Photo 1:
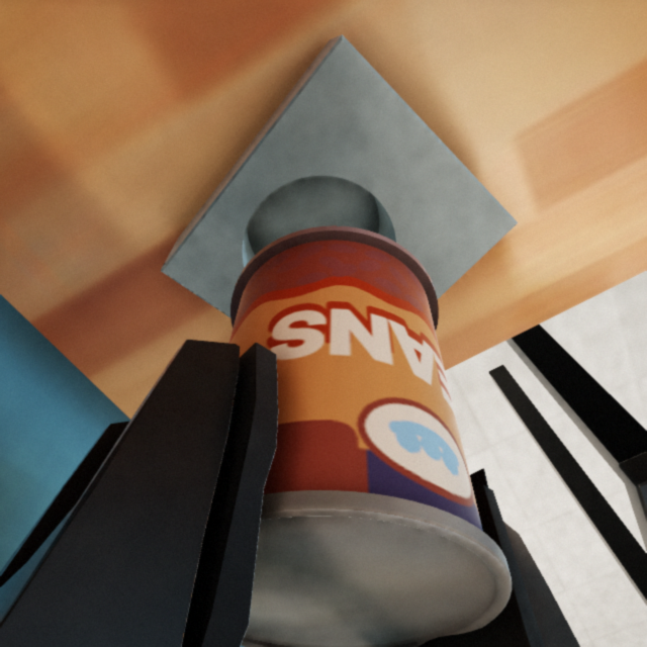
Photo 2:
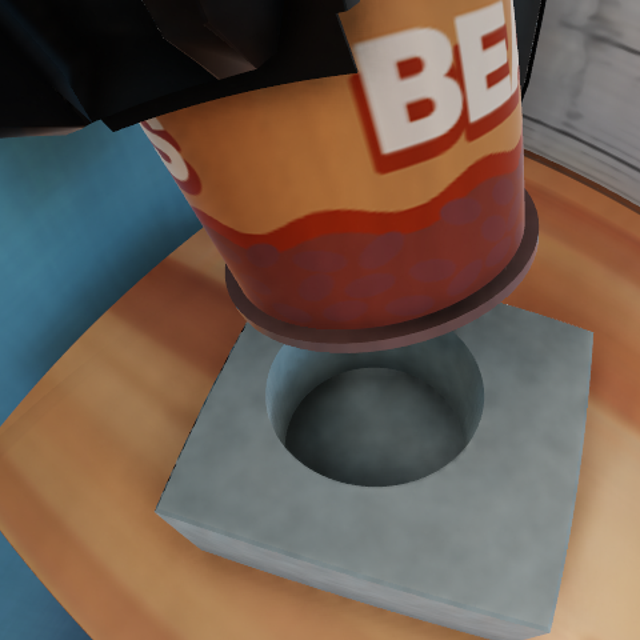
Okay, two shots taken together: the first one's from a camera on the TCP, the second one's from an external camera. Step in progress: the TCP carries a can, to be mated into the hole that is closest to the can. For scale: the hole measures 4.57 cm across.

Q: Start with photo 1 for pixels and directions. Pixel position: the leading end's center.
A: (333, 317)
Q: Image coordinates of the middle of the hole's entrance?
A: (320, 254)
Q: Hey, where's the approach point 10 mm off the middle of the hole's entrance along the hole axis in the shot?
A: (323, 267)
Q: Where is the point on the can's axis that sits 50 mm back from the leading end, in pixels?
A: (330, 541)
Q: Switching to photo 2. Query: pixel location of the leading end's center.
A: (377, 232)
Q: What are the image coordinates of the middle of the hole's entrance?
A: (375, 384)
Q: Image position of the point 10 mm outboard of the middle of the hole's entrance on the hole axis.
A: (375, 356)
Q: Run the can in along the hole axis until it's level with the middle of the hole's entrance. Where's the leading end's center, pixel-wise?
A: (375, 382)
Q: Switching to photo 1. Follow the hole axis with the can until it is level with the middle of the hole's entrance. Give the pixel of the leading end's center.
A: (319, 253)
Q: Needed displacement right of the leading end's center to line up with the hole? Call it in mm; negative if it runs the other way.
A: 0.3
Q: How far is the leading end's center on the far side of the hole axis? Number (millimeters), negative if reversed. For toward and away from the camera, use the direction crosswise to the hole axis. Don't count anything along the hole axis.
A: -0.4
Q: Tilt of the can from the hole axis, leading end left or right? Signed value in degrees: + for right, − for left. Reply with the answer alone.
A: 9
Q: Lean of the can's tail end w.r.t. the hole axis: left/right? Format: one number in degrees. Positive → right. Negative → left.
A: -9
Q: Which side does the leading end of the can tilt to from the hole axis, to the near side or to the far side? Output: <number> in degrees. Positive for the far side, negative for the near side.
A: -9
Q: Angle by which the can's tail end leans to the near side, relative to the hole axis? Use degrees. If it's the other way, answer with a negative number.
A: -9
